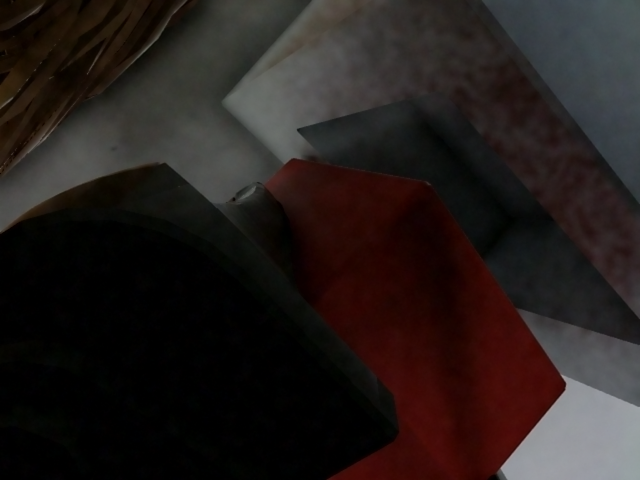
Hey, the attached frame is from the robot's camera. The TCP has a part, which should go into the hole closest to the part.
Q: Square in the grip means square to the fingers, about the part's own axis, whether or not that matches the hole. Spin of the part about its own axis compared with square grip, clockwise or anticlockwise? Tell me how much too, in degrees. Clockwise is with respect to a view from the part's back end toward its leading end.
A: Clockwise, 7.1°
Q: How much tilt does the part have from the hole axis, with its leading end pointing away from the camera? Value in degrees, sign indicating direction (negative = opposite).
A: 2.0
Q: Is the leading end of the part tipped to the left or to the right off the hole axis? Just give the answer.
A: Right
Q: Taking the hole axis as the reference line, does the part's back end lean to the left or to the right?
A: Left
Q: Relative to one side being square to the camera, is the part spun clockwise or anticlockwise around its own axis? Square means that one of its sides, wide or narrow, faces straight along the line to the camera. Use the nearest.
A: Clockwise
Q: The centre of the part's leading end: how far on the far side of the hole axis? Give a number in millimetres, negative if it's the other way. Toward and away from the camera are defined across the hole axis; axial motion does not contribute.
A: 17.4
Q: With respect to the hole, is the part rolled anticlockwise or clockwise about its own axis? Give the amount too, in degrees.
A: Clockwise, 7.4°
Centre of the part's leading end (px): [418, 259]
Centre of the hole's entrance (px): [452, 223]
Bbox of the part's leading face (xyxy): [292, 155, 572, 387]
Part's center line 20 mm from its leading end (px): [347, 334]
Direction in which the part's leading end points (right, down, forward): [0.69, -0.70, 0.18]
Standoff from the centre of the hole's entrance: 4.0 mm
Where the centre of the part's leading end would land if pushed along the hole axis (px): [430, 243]
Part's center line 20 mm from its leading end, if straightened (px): [354, 341]
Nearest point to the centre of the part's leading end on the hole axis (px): [438, 242]
